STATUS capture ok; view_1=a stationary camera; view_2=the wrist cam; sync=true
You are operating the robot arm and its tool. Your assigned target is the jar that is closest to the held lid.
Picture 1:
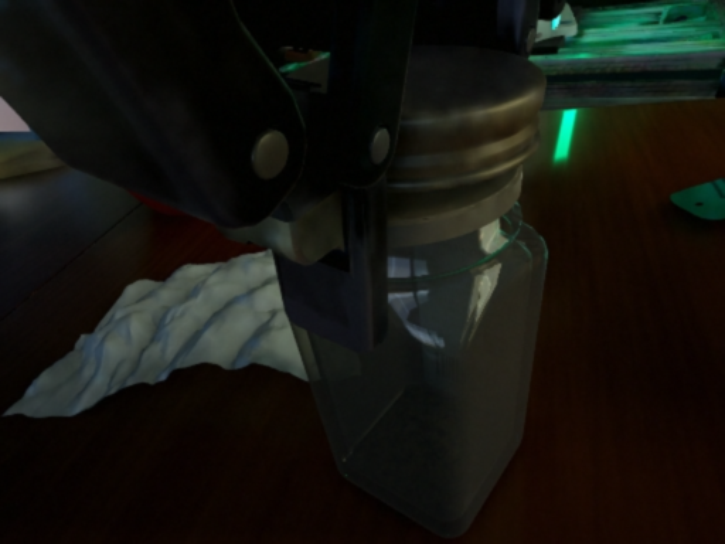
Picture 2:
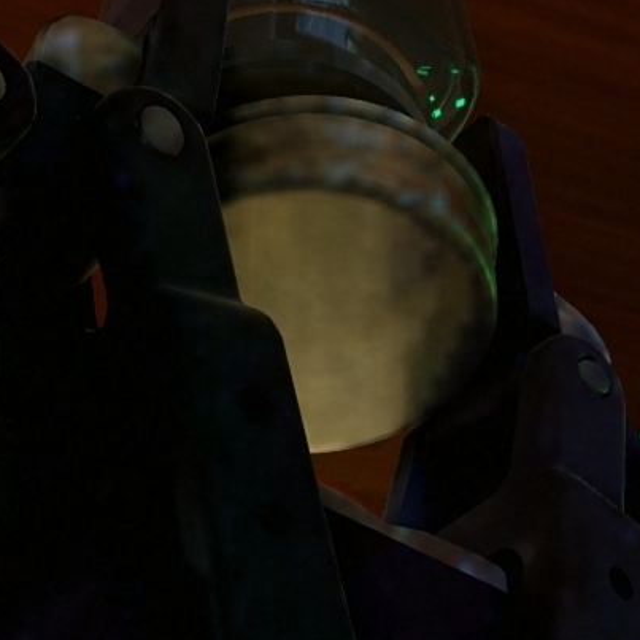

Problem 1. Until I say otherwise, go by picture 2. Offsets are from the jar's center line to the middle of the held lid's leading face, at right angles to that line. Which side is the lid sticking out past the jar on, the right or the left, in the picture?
right

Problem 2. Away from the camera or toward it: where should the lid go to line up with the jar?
Toward it

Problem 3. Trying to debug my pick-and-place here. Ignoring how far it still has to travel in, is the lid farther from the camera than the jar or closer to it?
Farther

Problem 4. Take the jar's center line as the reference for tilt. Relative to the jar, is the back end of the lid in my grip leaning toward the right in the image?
No

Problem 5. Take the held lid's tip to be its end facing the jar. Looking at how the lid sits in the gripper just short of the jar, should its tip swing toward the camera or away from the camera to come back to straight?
Its tip should swing 5° away from the camera.

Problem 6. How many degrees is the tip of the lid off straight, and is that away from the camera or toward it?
5°, toward the camera
